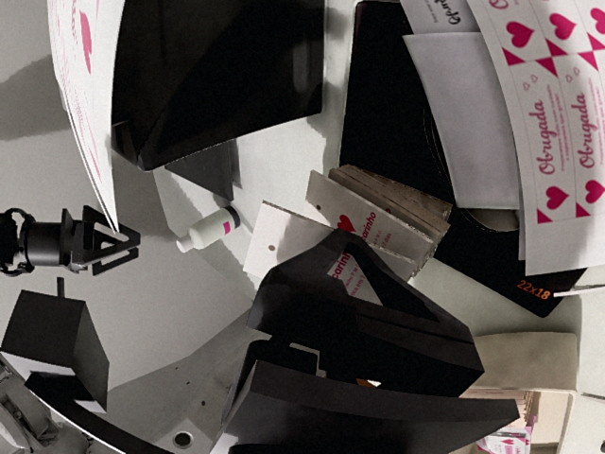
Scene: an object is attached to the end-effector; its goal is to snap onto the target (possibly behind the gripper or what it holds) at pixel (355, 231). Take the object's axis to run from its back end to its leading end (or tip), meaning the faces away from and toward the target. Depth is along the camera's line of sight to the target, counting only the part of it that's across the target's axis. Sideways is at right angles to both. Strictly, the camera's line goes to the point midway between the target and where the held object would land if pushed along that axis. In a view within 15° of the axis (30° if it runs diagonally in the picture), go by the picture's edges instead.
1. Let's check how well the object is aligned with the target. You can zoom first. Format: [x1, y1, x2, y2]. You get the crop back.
[200, 100, 490, 390]
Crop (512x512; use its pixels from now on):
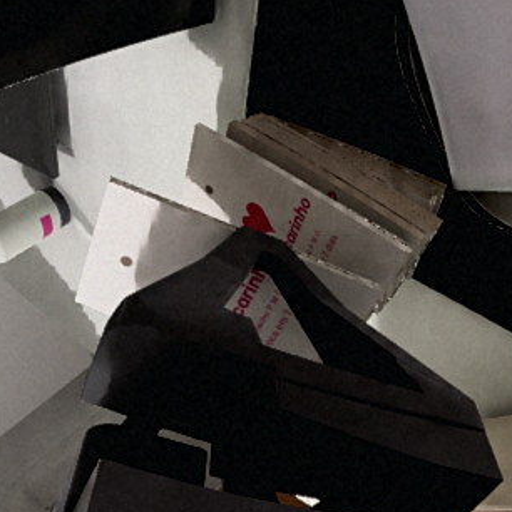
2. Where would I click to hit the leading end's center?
(222, 293)
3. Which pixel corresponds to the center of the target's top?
(275, 232)
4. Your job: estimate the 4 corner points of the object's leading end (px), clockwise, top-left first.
(110, 175), (382, 285), (309, 384), (77, 295)
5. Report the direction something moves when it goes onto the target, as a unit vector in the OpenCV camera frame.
[0.64, -0.45, 0.62]
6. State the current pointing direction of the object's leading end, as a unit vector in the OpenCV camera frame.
[0.19, -0.47, 0.86]
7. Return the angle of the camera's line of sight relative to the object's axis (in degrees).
37
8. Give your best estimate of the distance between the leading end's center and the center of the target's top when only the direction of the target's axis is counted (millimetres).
39.0
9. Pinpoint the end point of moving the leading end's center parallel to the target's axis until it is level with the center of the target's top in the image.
(284, 235)
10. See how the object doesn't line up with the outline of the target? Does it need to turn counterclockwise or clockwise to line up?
counterclockwise
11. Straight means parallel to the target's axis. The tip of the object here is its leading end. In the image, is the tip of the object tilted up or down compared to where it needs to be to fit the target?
up
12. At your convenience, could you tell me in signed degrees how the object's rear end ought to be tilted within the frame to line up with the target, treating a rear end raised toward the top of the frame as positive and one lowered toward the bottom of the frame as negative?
+21°
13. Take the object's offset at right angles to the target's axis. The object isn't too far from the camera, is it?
No, it isn't.
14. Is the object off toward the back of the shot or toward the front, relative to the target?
Toward the front
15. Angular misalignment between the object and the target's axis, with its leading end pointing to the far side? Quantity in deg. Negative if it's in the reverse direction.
22
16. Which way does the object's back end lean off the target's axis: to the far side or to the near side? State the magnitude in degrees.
22° to the near side
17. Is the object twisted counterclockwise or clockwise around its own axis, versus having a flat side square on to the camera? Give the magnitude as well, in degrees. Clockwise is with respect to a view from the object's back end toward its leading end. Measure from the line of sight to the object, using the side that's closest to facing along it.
13° clockwise
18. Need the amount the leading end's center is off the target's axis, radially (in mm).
4.0
